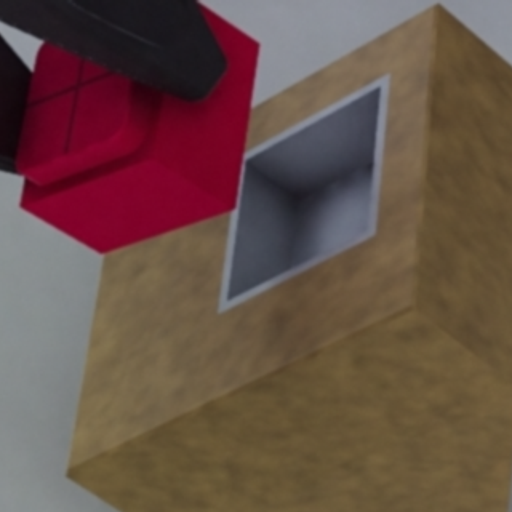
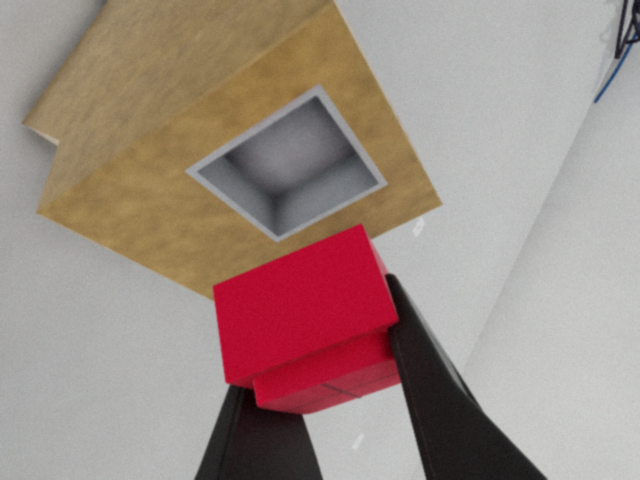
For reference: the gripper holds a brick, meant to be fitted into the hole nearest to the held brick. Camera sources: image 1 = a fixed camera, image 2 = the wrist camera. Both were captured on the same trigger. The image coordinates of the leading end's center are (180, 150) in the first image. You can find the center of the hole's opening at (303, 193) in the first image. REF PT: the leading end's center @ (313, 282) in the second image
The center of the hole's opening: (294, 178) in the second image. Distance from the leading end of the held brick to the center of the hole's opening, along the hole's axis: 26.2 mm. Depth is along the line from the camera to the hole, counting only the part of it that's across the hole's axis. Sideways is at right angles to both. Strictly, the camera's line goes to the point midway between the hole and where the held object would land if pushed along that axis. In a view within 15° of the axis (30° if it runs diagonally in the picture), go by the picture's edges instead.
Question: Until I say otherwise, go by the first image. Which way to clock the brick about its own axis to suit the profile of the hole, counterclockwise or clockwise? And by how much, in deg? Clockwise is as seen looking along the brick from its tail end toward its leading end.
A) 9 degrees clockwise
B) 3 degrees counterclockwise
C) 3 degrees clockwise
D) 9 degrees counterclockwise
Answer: D
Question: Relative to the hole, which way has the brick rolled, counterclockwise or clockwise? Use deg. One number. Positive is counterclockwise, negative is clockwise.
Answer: -9
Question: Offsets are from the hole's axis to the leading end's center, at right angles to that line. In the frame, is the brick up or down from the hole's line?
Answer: It's down from the line in the frame.
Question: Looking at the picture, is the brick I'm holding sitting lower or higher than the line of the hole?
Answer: lower
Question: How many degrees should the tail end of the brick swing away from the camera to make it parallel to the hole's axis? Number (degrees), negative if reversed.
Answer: 6
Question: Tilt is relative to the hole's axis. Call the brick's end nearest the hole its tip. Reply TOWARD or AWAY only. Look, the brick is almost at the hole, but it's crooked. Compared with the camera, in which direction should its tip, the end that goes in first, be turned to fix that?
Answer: TOWARD
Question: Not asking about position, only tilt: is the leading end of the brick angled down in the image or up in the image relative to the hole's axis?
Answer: Up
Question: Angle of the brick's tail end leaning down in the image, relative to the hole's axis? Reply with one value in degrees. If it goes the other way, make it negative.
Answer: 4
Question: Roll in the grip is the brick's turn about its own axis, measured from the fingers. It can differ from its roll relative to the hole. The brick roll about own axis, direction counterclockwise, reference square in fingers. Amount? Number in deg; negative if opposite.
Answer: -10
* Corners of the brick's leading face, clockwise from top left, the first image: (128, 94), (261, 43), (236, 210), (101, 255)
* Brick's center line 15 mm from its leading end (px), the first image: (117, 110)
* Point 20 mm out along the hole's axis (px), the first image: (224, 132)
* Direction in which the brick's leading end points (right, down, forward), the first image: [0.69, 0.40, 0.60]
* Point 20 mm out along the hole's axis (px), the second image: (306, 241)
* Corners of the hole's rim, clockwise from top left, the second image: (196, 171), (316, 94), (379, 183), (278, 237)
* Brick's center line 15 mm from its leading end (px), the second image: (331, 347)
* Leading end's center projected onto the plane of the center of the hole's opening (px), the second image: (296, 198)
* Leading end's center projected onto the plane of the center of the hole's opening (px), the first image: (286, 229)
